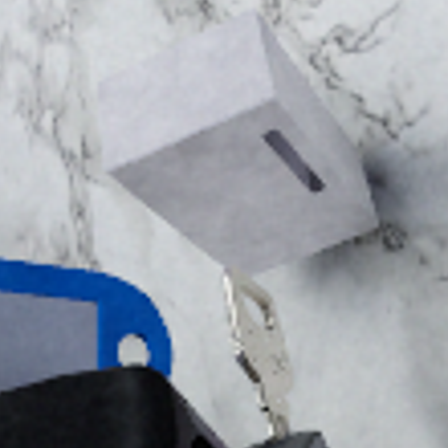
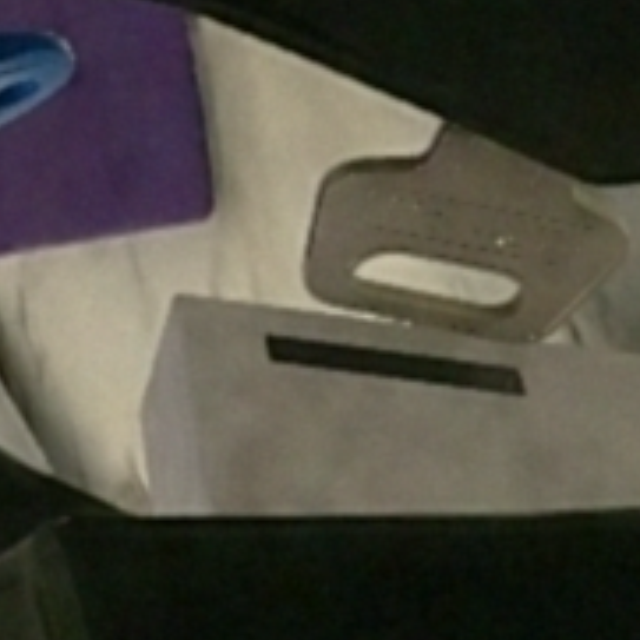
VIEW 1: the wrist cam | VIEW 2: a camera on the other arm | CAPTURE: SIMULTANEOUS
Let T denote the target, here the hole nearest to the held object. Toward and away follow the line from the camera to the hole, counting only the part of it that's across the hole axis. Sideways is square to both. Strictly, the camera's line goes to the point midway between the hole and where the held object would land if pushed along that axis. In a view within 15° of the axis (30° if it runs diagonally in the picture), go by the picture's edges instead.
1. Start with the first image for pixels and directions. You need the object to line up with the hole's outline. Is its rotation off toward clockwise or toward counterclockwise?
It's off toward clockwise.
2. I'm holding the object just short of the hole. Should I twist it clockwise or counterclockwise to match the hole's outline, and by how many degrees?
Counterclockwise, 3 degrees.
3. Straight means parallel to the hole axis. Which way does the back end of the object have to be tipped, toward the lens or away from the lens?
Toward the lens
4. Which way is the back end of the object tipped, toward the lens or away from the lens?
Away from the lens
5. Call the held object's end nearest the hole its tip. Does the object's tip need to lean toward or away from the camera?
It needs to lean away from the camera.
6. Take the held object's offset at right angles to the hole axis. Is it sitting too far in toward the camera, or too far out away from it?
Too far in toward the camera
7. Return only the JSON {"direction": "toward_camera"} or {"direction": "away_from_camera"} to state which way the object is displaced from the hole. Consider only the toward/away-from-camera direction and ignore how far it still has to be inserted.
{"direction": "toward_camera"}
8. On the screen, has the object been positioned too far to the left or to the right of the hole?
It has been positioned too far to the left.
